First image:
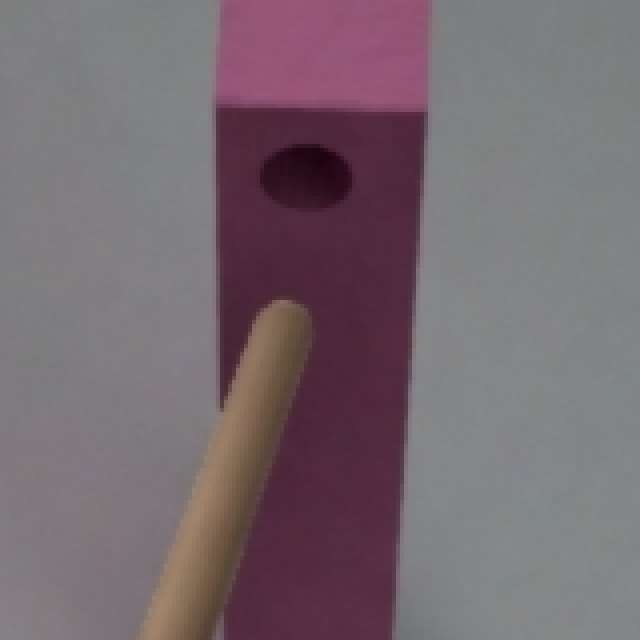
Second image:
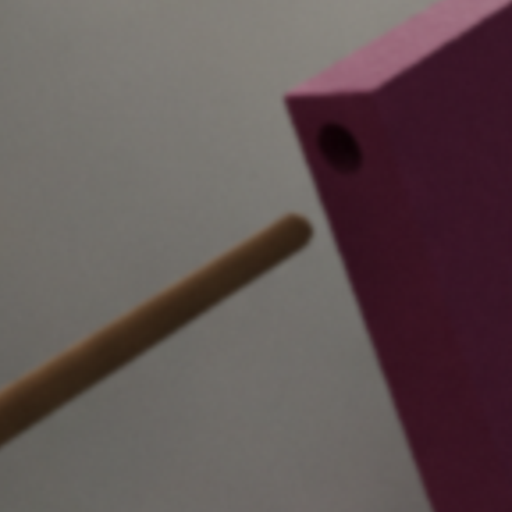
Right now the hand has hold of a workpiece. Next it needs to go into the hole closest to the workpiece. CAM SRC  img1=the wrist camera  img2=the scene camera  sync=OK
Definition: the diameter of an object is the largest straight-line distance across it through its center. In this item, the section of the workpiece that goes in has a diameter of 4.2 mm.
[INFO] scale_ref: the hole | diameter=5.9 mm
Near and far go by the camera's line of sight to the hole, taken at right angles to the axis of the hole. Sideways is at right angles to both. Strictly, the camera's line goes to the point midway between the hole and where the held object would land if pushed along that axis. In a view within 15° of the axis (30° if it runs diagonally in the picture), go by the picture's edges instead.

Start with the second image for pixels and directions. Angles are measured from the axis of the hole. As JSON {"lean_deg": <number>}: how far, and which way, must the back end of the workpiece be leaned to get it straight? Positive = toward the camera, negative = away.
{"lean_deg": 13}

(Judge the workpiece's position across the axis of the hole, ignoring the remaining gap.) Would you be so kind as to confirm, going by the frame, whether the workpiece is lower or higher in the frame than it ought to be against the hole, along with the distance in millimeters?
Lower, 4 mm

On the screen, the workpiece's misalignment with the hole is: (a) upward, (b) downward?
(b) downward

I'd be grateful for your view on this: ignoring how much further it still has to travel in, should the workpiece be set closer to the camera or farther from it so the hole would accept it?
closer

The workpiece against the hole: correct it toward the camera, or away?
toward the camera

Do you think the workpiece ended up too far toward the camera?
No
